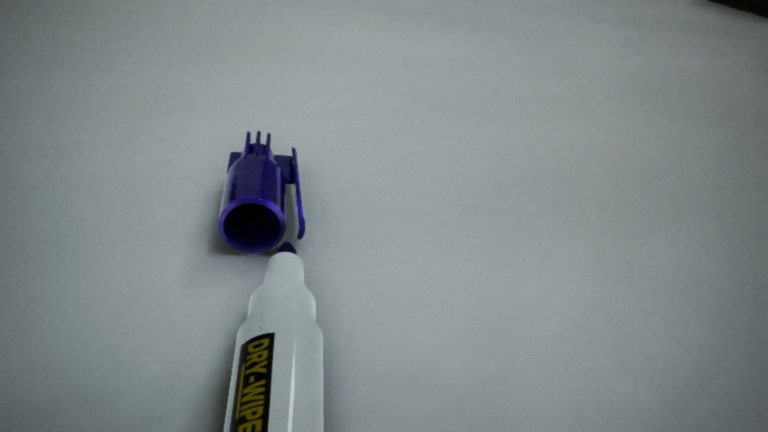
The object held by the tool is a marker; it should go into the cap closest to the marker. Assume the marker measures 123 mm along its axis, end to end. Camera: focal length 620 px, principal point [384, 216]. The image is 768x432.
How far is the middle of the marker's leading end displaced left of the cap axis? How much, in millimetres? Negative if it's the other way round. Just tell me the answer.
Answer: -8
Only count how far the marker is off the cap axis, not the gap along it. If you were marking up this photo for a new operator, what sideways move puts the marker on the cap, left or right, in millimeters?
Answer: Left, 8 mm
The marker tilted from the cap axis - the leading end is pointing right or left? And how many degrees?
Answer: right, 2°
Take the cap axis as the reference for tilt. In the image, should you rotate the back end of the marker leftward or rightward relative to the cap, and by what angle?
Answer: Rightward, 2°
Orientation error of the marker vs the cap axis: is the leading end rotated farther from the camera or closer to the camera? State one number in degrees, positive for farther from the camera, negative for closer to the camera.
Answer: -3
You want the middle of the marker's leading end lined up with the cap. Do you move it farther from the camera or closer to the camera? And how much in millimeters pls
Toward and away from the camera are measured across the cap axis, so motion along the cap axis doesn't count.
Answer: farther, 4 mm
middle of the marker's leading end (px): [286, 243]
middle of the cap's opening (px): [252, 227]
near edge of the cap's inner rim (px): [252, 202]
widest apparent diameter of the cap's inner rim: 57 px
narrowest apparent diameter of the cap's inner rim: 47 px
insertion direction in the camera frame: [-0.13, -0.52, 0.84]
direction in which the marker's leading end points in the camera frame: [-0.09, -0.56, 0.82]
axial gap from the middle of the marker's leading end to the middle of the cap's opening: 13 mm
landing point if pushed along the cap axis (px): [286, 213]
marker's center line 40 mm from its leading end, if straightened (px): [287, 382]
